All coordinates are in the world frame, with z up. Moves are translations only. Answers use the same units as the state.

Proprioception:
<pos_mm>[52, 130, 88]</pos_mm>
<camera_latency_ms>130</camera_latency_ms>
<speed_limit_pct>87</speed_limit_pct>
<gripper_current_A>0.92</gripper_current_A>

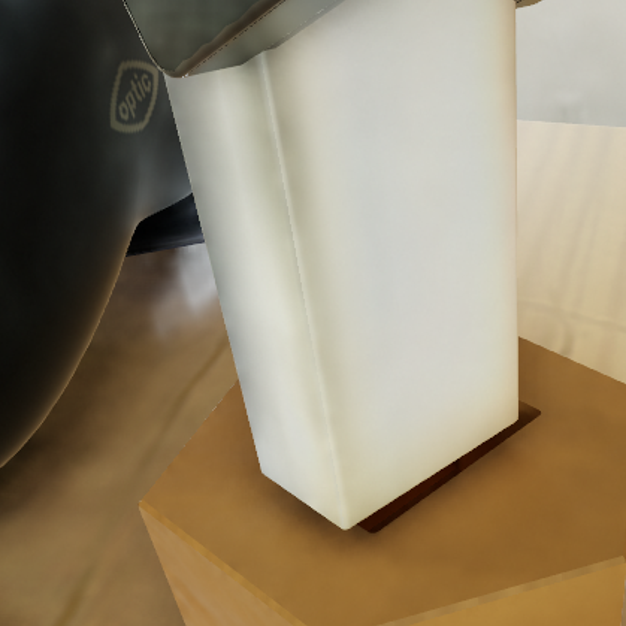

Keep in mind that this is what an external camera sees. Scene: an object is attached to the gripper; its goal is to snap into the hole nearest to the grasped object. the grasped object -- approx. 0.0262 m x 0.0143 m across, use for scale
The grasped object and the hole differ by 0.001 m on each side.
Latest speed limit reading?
87%
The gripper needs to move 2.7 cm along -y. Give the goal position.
[52, 103, 88]
